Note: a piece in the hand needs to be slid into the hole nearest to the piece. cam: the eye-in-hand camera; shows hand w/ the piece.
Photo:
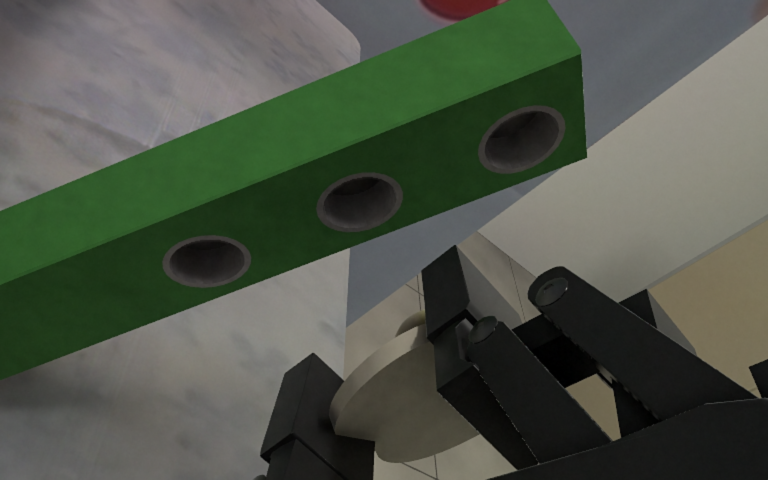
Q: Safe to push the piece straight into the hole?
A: Not yet. Swing the piece's back end 8° left, pivoting on its leading end. Move the piece 4.9 mm left and 6.9 mm to the near side. Then push it straight in.
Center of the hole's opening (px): (360, 203)
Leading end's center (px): (420, 320)
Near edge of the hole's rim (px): (352, 179)
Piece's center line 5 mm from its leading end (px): (430, 342)
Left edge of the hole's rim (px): (323, 214)
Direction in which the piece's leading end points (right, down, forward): [-0.36, -0.72, 0.59]
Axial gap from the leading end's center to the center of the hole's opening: 25.3 mm
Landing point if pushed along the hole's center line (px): (389, 217)
